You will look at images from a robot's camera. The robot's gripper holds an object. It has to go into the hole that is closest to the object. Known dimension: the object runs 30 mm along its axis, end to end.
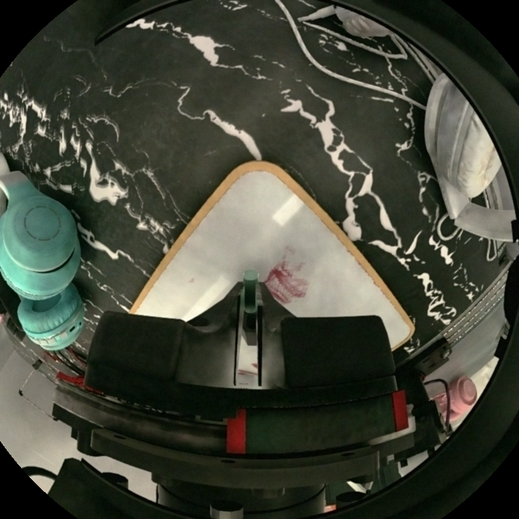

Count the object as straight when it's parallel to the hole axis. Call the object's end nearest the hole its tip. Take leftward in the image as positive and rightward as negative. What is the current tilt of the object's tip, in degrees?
5°
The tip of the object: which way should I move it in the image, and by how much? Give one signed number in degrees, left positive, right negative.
-5°
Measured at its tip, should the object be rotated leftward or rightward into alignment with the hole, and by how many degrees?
Rightward, 5°
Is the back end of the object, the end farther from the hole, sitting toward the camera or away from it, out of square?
Away from it
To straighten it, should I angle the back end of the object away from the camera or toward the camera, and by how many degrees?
Toward the camera, 12 degrees
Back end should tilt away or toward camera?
toward
